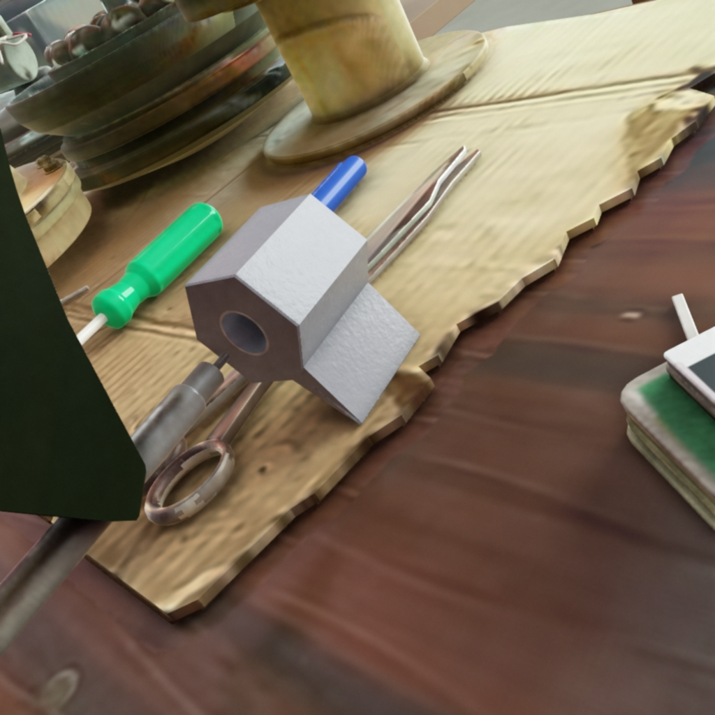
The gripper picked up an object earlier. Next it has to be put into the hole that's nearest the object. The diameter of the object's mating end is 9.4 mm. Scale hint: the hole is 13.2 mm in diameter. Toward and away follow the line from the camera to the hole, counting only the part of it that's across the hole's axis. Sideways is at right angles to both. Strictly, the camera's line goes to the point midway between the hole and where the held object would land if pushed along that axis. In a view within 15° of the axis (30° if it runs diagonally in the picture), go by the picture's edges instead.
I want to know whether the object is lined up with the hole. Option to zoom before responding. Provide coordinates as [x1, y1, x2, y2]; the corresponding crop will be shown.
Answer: [140, 300, 340, 500]
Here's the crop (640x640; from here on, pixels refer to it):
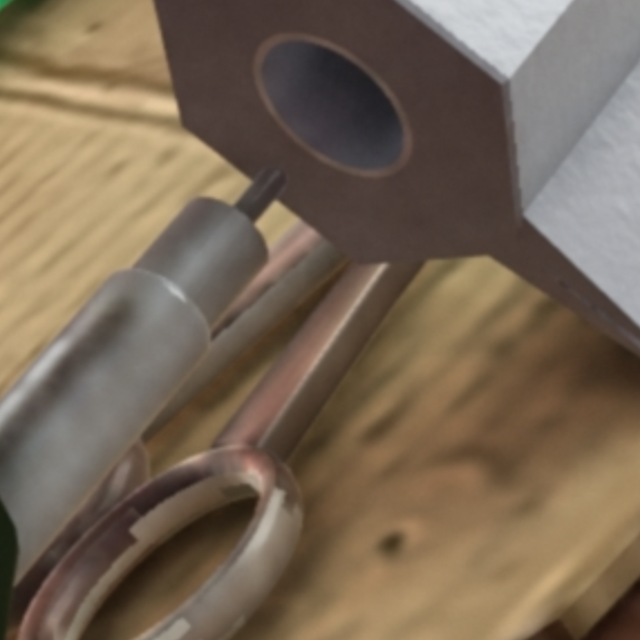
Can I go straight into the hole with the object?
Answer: No. Shift the object 5 mm to the near side. Then push it straight in.
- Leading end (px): (281,170)
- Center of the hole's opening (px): (332,106)
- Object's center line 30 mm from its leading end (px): (53,436)
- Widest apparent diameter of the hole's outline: 168 px
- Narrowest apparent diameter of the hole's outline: 93 px
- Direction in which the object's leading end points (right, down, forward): [0.46, -0.65, 0.61]
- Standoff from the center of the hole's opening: 5 mm
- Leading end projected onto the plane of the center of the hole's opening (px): (312,133)
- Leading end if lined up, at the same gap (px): (300,143)
